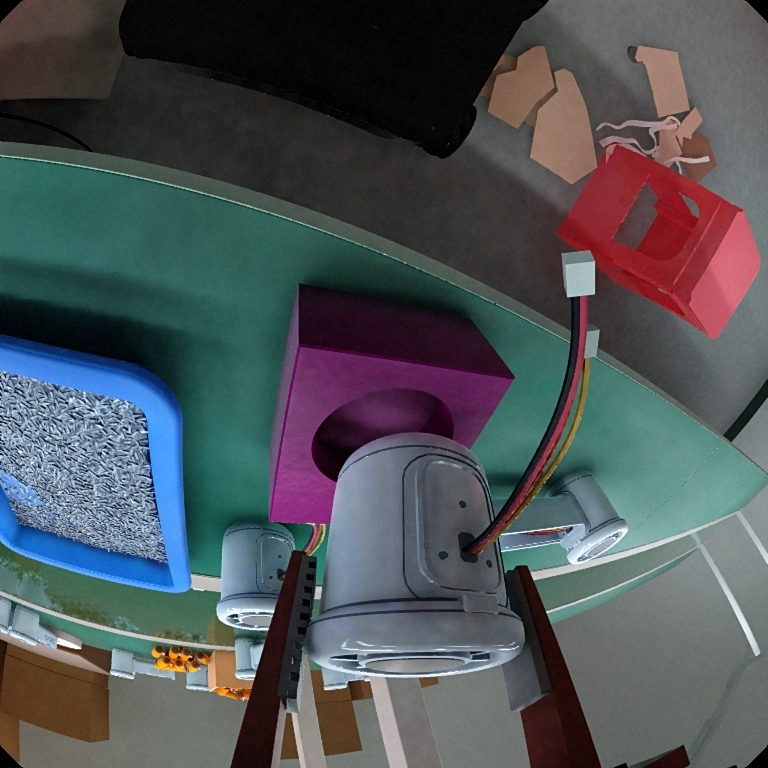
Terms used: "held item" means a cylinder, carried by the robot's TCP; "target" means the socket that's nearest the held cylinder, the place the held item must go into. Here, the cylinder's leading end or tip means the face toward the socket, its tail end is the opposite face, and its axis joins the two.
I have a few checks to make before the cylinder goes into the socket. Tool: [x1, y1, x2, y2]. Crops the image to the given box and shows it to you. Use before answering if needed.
[190, 320, 590, 720]
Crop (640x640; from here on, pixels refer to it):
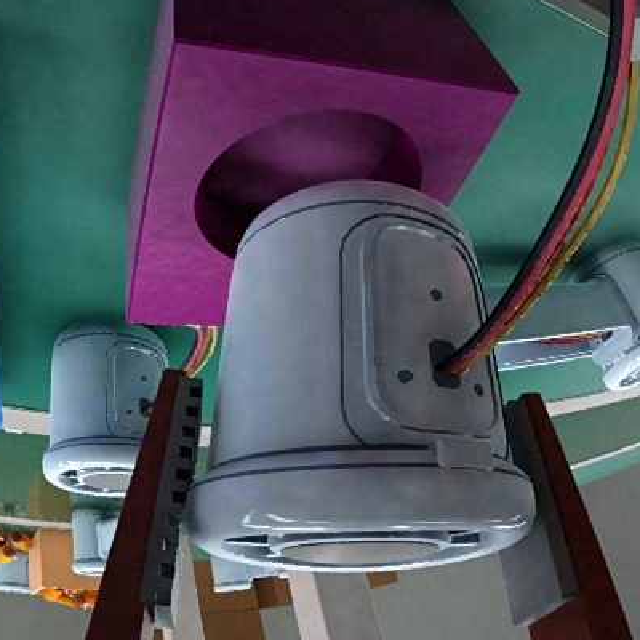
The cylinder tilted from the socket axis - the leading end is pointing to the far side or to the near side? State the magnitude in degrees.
Far side, 4.9°
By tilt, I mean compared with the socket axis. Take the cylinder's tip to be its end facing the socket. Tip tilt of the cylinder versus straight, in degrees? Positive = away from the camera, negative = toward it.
+4.9°
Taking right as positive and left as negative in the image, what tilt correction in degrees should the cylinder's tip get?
-12.2°
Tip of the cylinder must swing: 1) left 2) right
1
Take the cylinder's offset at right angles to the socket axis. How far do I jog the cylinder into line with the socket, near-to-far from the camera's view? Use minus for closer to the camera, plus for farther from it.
-6.4 mm
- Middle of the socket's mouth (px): (311, 200)
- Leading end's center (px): (354, 253)
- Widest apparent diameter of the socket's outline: 232 px
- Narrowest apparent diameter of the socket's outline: 152 px
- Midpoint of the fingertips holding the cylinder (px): (352, 422)
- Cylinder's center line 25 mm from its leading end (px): (357, 355)
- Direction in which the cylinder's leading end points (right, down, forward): [0.03, -0.60, 0.80]
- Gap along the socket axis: 12.6 mm
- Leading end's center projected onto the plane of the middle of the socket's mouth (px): (340, 210)
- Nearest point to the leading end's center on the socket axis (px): (324, 245)
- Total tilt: 13.1°
